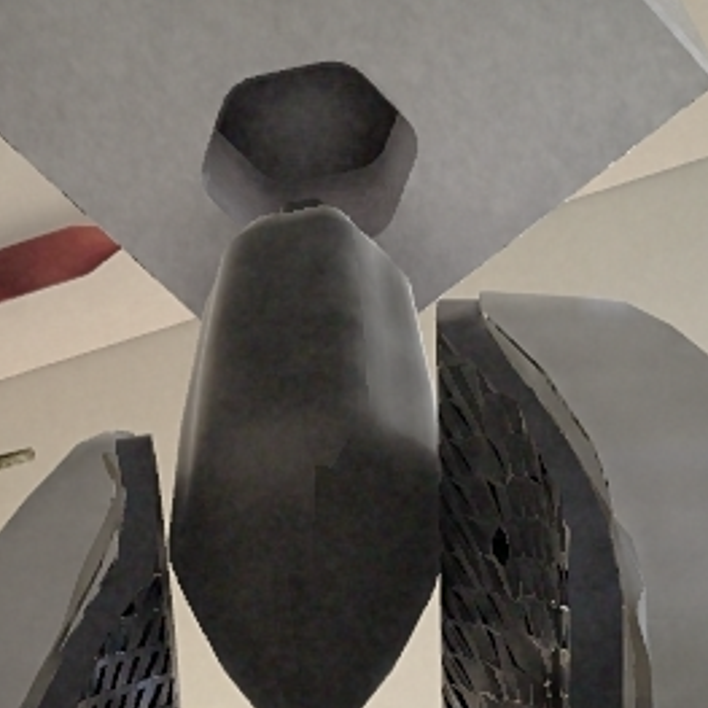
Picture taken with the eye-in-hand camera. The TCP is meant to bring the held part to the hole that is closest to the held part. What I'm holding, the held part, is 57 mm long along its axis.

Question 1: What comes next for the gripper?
Swing the held part's tail end 5° towards the camera, pivoting on its leading end. Move the held part 3.0 mm towards the camera. Then guide it straight in.
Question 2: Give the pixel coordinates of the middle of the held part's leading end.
(306, 225)
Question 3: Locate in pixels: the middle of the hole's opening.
(309, 161)
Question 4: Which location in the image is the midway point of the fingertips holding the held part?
(300, 449)
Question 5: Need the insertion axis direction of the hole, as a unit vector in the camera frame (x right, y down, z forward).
[0.00, -0.49, 0.87]
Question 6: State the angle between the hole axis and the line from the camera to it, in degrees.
25°
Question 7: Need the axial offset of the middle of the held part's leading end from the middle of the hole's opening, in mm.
6.6 mm
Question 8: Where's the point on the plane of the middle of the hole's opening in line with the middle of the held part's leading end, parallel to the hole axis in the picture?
(305, 191)
